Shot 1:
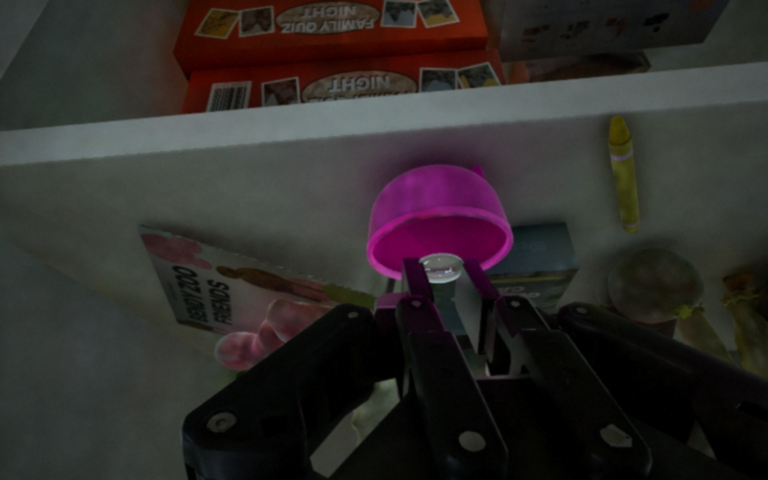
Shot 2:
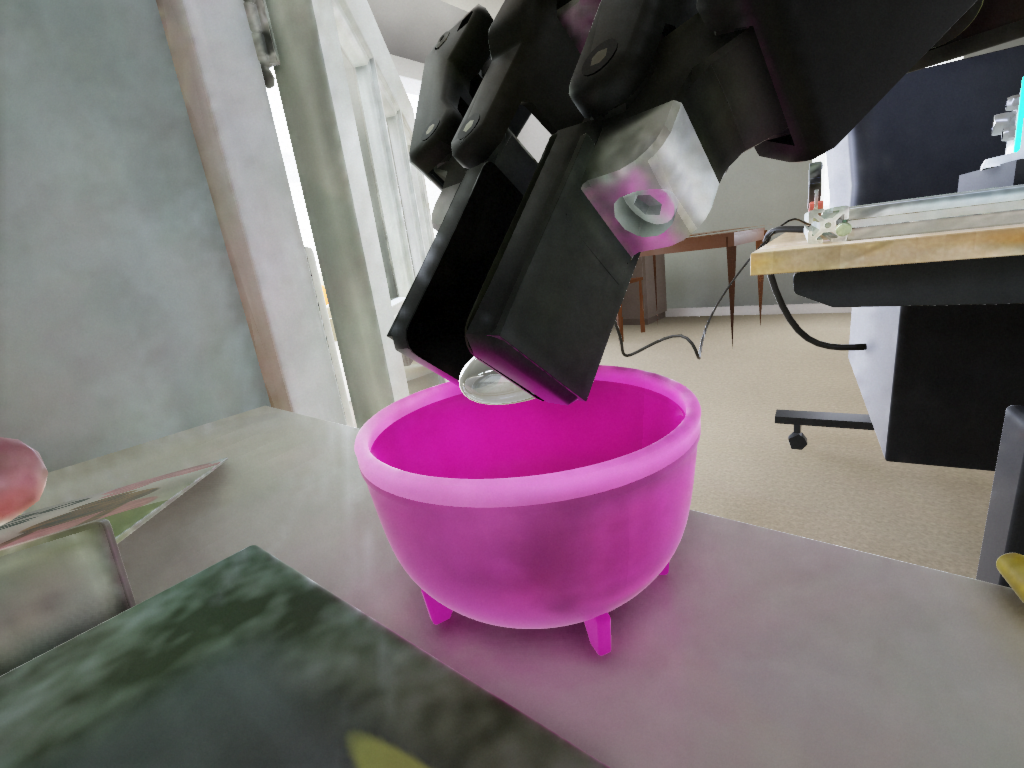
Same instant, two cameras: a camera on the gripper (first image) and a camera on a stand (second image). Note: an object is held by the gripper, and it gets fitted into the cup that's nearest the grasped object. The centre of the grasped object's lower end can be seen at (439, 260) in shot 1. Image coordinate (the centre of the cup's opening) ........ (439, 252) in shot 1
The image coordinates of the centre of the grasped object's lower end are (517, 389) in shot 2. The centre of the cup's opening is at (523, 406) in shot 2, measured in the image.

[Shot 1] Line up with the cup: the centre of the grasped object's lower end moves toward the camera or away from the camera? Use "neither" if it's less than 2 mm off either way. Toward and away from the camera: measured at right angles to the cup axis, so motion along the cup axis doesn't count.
neither

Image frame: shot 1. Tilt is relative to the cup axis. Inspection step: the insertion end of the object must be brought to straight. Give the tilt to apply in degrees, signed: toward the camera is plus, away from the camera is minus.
-3°

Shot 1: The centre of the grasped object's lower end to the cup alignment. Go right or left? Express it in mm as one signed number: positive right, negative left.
0

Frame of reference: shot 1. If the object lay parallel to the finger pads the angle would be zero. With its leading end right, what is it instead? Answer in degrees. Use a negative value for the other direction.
0

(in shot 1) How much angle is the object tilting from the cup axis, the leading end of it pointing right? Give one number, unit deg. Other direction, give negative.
+1

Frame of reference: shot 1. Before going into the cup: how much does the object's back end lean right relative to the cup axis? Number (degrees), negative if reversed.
-1

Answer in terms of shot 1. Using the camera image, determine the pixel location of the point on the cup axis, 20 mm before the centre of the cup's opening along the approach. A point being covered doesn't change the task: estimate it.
(444, 299)

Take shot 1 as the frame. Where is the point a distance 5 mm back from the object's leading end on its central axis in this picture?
(440, 272)

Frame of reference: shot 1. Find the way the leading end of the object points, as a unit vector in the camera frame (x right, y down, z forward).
[-0.02, -0.90, 0.44]

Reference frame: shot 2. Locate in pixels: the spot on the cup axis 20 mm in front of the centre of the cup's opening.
(508, 293)

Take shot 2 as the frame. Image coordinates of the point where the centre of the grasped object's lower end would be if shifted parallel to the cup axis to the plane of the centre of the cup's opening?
(519, 407)

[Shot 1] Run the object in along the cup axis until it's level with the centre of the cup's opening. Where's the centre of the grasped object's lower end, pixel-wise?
(438, 253)

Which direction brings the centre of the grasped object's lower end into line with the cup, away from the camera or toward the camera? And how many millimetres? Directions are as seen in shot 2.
0 mm
